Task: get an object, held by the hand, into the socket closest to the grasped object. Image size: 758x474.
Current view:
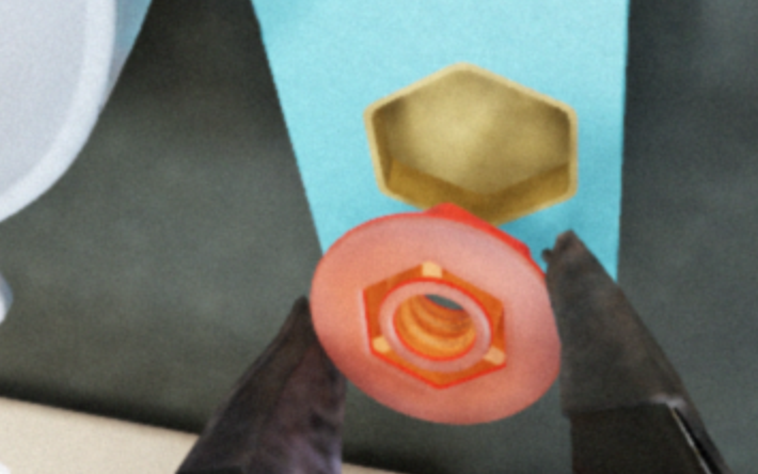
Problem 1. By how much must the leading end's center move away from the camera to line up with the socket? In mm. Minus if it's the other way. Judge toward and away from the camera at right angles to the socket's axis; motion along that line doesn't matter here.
-9.4

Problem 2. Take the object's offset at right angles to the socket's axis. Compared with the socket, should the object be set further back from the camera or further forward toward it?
Further forward

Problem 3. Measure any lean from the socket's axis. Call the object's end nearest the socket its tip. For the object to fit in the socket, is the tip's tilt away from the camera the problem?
Yes

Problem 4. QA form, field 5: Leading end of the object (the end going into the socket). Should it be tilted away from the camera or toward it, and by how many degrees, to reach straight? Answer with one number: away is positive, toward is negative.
-13°

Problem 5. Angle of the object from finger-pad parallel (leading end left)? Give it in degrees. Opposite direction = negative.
0

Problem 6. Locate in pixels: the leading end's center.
(452, 277)

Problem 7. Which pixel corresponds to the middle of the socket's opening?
(472, 153)

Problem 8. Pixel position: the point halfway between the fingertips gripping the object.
(438, 273)

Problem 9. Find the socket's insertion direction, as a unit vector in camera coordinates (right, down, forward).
[0.12, -0.70, 0.71]

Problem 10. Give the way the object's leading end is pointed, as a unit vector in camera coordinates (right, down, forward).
[0.22, -0.50, 0.84]

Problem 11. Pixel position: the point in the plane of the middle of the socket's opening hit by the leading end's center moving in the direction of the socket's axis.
(464, 194)
